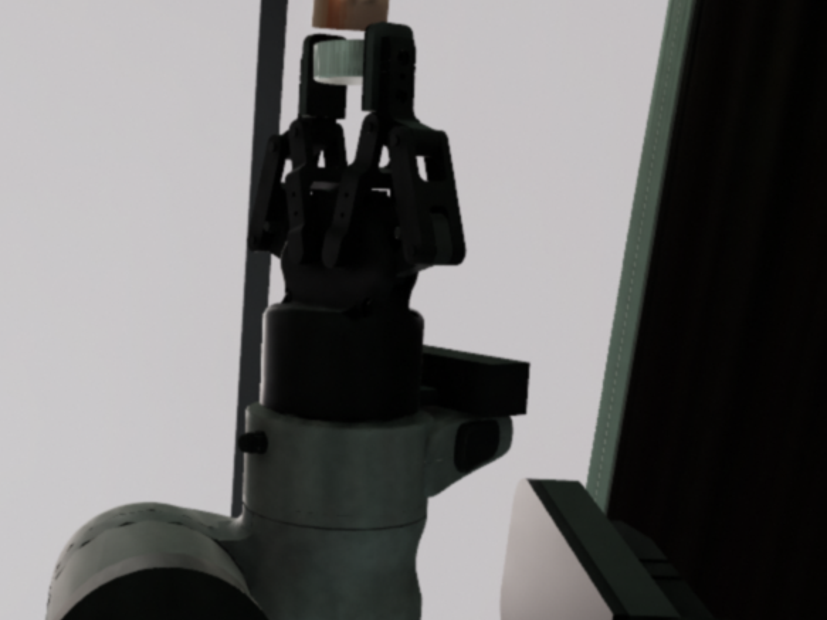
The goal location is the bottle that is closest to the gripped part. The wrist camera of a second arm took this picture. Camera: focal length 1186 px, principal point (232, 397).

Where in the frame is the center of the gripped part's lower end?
(359, 45)
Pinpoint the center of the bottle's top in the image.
(348, 29)
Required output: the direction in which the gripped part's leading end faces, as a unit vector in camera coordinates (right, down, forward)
[0.02, -0.99, -0.16]
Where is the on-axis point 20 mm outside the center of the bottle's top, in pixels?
(344, 74)
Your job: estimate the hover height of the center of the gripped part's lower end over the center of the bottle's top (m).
0.0065 m
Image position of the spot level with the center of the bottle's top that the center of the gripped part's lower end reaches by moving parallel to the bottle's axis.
(360, 30)
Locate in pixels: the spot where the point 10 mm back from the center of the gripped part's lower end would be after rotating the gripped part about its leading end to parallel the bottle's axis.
(357, 68)
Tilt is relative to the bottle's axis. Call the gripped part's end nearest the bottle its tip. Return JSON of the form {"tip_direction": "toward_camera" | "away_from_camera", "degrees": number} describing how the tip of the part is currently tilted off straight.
{"tip_direction": "away_from_camera", "degrees": 9.9}
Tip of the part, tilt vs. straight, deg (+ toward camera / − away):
-9.9°
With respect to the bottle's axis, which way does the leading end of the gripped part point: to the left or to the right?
left
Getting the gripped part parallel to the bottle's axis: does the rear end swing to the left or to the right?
left
